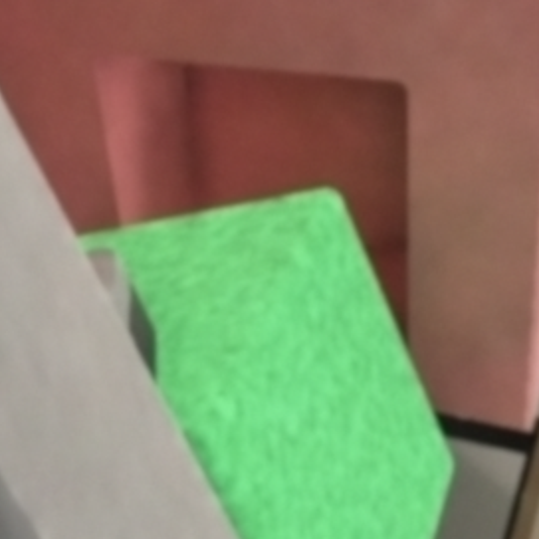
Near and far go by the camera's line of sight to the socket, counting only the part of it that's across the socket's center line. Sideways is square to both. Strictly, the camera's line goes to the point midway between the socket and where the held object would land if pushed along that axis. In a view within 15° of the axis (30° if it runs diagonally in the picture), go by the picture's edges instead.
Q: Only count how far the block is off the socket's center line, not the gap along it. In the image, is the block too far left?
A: No

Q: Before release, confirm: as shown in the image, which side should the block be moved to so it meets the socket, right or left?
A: Left

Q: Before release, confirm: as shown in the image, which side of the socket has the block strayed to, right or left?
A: Right

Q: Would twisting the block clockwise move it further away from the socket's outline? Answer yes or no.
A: No

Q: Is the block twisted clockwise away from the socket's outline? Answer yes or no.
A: No

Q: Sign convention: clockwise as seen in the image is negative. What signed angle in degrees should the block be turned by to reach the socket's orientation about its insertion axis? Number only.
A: -19

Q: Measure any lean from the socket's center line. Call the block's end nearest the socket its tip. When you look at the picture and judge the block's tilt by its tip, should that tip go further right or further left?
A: The tip should go further right.

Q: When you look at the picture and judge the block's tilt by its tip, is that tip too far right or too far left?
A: The tip is too far left.

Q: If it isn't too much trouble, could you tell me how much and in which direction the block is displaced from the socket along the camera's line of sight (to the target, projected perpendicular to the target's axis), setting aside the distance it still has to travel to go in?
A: 9.8 mm away from the camera

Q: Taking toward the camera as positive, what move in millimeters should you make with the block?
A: 9.8 mm
